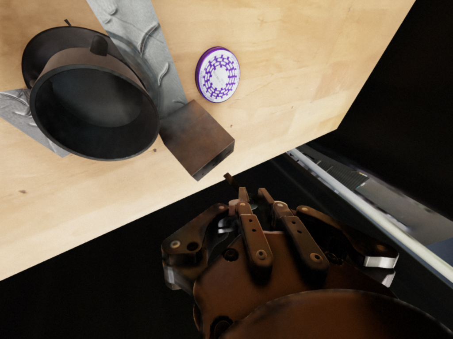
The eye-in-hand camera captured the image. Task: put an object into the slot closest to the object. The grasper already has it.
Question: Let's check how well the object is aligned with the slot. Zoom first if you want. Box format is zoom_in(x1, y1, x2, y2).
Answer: zoom_in(170, 140, 270, 240)
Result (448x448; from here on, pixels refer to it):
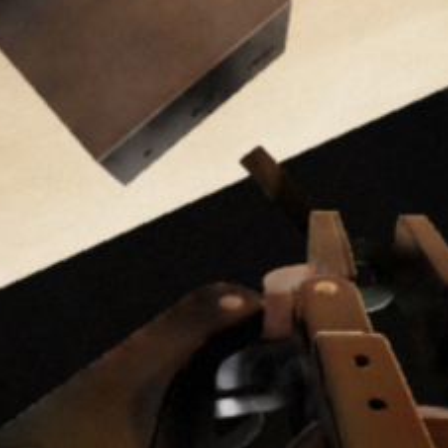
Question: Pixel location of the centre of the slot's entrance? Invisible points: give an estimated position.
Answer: (205, 104)
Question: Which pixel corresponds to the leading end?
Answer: (248, 151)
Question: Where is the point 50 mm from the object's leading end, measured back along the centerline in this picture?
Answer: (377, 290)
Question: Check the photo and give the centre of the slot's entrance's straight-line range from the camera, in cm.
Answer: 19.5 cm
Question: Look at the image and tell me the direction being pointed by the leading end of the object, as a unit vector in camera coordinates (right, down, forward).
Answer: [-0.66, -0.71, 0.24]
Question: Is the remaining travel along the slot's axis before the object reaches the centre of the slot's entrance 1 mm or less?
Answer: No
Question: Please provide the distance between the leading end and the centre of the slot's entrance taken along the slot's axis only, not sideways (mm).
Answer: 19.9 mm
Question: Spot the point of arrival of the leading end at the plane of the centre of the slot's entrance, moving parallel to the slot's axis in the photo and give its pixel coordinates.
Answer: (201, 100)
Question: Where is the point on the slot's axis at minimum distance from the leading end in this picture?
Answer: (251, 154)
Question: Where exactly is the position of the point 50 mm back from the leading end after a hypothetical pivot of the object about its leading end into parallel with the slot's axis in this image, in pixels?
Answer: (375, 290)
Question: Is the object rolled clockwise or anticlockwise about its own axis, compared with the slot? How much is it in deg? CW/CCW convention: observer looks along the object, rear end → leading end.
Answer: Unclear from this view: probably between 12 deg clockwise and 19 deg anticlockwise. I'd look again from closer, or from another side.
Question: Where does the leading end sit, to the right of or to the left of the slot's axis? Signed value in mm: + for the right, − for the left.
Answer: -0.2
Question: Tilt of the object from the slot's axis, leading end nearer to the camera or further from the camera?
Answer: Further
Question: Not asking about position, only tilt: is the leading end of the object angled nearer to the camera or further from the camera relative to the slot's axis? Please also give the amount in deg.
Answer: Further, 4 deg
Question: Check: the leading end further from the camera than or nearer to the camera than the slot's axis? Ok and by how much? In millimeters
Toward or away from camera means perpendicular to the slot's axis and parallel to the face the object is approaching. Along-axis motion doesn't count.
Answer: Hard to tell from this view: somewhere between 8.0 mm nearer and 2.0 mm further. A closer look or another angle would help.
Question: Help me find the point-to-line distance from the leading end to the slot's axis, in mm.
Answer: 6.7 mm
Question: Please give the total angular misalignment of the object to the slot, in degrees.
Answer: 4 deg
